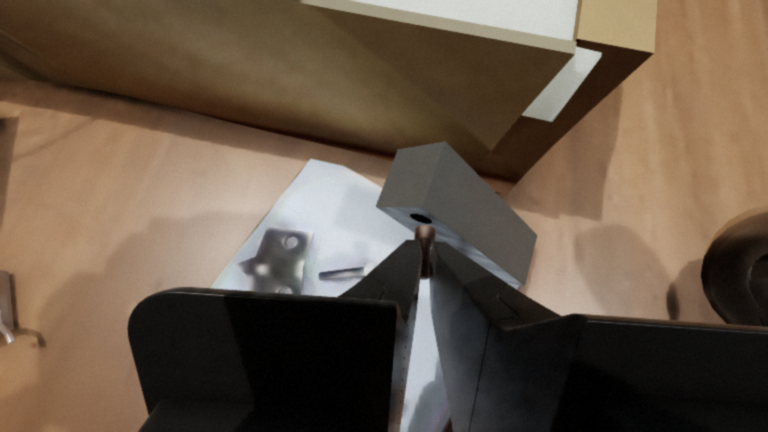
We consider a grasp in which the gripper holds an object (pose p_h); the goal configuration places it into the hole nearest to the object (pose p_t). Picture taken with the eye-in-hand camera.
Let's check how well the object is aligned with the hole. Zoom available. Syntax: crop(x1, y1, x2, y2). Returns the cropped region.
crop(370, 190, 480, 300)
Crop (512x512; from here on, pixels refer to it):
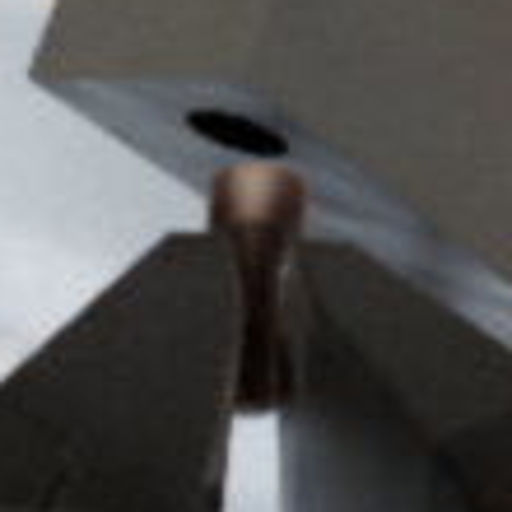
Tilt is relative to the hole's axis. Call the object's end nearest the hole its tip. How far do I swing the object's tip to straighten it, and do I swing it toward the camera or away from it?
6°, toward the camera
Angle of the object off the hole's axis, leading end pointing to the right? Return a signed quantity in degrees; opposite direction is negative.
-15
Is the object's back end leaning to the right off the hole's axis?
Yes
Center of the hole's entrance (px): x=237, y=134
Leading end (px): x=257, y=178
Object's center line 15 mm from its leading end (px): x=247, y=391
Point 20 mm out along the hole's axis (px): x=142, y=404
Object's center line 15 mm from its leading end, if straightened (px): x=187, y=383
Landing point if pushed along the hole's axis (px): x=269, y=143
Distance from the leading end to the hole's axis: 2 mm
